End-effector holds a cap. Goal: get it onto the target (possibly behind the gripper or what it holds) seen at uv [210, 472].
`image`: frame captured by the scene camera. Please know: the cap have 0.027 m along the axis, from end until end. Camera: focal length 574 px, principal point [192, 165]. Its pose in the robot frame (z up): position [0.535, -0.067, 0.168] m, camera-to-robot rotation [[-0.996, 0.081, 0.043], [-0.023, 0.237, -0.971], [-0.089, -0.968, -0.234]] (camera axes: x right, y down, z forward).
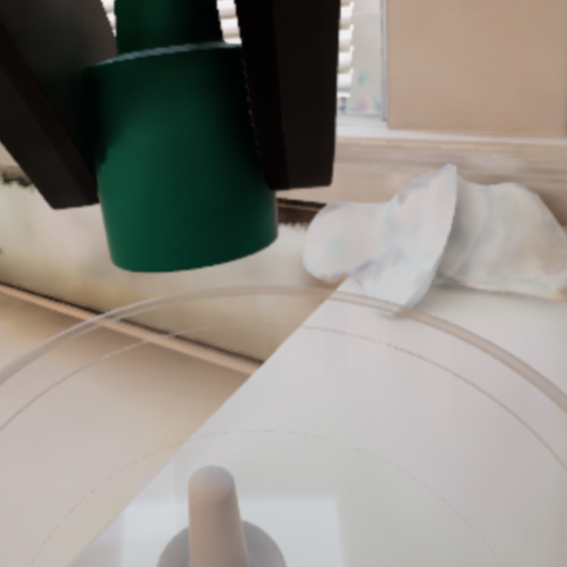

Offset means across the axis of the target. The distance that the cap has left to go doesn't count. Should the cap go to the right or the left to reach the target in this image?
The left
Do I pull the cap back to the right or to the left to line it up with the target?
left
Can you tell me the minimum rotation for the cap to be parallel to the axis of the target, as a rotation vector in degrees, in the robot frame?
[-7, -2, 0]
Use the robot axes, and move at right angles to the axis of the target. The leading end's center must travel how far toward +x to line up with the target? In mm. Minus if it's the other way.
+1.1
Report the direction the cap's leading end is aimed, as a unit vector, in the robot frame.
[-0.04, 0.12, -0.99]
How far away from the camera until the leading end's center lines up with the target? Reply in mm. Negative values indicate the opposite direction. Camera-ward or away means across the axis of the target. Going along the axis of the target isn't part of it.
+3.9
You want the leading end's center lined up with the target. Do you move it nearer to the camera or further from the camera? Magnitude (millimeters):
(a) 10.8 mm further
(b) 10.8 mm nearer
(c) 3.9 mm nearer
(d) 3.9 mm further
d
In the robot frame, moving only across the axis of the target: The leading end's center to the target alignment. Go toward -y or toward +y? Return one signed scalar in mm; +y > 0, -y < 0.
-3.8
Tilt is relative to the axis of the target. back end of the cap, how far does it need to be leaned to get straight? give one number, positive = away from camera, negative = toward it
-7°
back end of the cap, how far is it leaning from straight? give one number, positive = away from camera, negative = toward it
+7°
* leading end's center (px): [196, 249]
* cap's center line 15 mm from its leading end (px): [179, 111]
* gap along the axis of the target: 32.0 mm
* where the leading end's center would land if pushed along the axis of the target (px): [219, 496]
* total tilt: 7°
